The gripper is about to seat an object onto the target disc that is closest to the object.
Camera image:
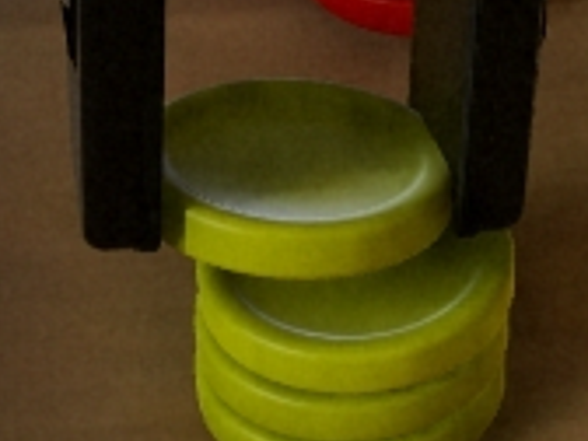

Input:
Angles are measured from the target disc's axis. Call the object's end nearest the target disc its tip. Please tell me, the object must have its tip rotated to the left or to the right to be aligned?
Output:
To the right.
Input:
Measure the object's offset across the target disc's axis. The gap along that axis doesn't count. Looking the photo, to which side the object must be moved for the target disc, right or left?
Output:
Right
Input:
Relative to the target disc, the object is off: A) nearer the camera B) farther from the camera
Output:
B
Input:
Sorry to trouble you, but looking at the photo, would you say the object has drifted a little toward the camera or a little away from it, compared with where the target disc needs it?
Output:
away
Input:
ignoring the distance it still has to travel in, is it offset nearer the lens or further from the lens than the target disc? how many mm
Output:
further from the lens, 1.3 mm
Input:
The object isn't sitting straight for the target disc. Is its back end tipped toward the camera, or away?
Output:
Away
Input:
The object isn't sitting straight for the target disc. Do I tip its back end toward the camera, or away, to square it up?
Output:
Toward
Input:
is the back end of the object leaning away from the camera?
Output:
yes
